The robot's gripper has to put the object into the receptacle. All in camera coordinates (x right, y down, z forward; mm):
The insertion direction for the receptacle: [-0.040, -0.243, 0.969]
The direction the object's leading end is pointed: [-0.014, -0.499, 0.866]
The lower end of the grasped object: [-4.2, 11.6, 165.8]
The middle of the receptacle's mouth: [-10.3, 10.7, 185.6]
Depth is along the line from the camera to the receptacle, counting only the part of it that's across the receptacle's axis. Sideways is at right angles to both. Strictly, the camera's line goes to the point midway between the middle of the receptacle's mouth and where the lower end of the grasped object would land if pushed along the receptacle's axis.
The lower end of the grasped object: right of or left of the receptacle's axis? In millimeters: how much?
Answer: 5.4 mm right

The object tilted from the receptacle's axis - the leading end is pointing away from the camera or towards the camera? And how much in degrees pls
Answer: 16° towards

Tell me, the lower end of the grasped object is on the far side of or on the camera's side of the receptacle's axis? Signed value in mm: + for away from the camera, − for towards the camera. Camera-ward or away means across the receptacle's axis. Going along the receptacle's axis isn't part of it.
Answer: -4.0

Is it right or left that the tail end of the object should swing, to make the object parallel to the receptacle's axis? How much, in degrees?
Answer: 1° right
